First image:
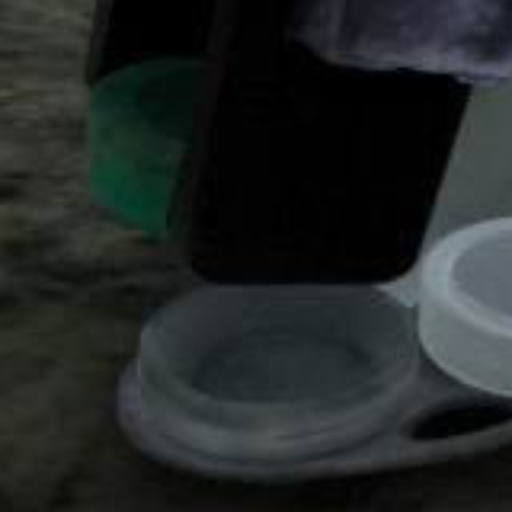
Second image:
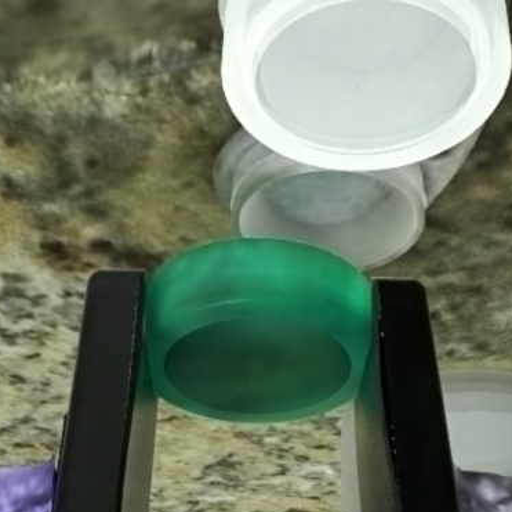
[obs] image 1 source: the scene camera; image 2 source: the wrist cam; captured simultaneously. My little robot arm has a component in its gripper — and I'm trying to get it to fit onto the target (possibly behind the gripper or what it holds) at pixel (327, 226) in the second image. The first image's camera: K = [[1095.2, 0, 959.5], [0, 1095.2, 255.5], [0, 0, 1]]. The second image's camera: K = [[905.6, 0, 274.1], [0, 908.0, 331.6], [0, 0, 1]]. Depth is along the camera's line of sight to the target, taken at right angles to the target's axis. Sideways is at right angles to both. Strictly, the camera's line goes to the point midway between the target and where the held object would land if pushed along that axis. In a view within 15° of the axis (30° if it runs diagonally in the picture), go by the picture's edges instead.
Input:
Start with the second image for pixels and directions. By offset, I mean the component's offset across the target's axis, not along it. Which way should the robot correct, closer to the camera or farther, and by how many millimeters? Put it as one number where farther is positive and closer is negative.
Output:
+1 mm
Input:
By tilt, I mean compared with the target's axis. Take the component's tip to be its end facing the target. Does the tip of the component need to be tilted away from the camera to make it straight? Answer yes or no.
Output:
no
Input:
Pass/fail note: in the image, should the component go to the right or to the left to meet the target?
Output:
To the right
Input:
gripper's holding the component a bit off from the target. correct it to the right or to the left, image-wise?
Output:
to the right
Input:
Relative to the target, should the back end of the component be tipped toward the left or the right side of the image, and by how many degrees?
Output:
Toward the left side, 2 degrees
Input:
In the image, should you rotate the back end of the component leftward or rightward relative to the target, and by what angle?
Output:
Leftward, 2°
